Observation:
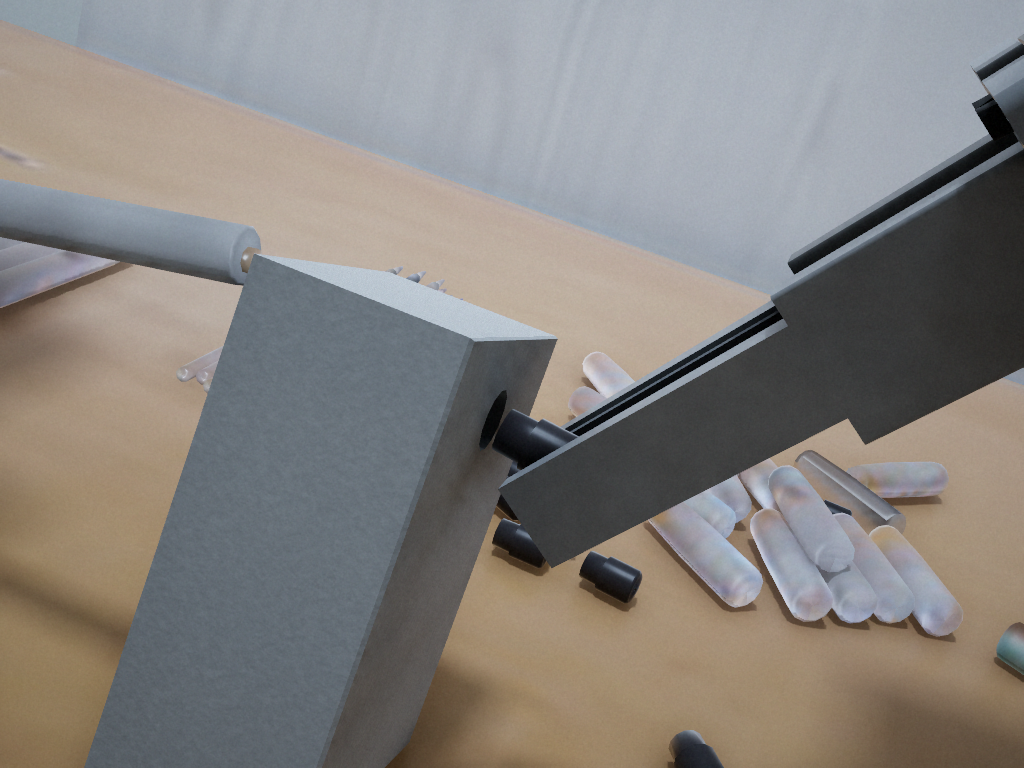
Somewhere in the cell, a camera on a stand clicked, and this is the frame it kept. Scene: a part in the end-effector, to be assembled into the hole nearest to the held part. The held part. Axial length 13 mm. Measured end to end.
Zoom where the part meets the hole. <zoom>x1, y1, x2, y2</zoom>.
<zoom>450, 370, 580, 500</zoom>
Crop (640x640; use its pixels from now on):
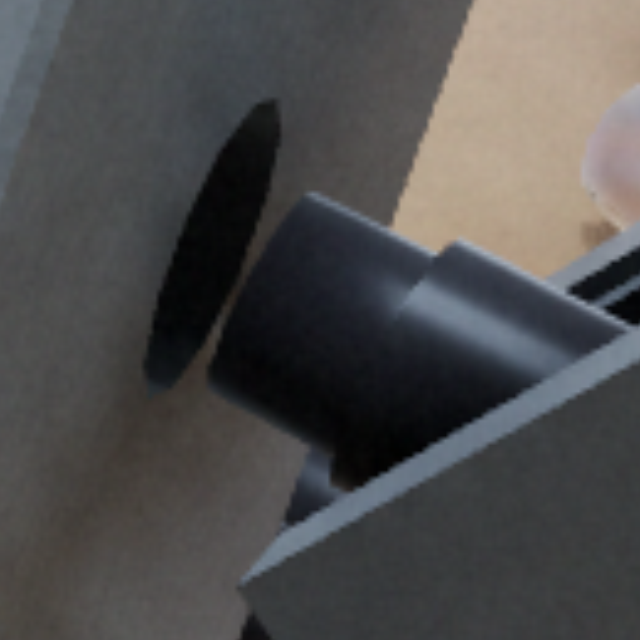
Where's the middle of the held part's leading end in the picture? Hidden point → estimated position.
(260, 290)
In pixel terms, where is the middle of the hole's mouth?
(213, 247)
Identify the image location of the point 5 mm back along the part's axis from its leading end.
(410, 368)
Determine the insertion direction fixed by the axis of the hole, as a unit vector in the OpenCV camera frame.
[-0.91, -0.36, 0.21]
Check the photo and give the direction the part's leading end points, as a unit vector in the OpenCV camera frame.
[-0.88, -0.45, 0.16]
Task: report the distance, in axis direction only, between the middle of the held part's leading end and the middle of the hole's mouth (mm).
1.9 mm
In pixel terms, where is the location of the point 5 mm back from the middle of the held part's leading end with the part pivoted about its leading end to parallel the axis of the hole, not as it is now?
(415, 353)
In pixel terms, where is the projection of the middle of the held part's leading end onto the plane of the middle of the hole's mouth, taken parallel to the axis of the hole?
(203, 267)
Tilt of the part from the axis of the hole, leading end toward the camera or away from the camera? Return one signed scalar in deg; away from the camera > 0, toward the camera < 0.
-3
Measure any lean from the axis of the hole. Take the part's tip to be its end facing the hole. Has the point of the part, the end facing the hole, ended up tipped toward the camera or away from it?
Toward the camera
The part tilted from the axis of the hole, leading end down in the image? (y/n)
no
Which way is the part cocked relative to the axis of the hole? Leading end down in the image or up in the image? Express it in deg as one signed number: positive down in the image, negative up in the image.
-5
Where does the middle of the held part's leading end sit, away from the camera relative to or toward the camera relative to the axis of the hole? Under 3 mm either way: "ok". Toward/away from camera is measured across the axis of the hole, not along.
ok
